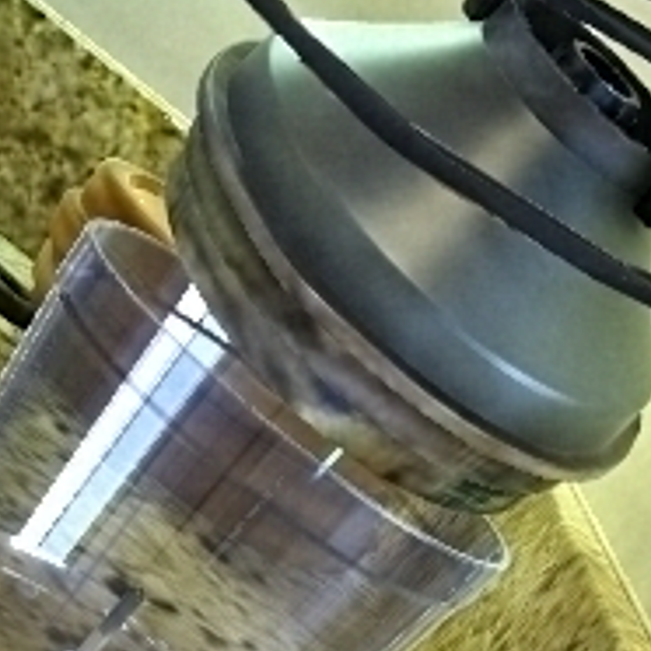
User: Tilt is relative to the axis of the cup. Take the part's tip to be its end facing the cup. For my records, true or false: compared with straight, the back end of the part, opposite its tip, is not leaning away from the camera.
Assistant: True
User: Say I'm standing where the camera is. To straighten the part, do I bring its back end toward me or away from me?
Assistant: Away
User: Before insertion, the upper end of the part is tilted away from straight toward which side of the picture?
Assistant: Right
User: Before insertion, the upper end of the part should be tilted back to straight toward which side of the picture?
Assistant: Left
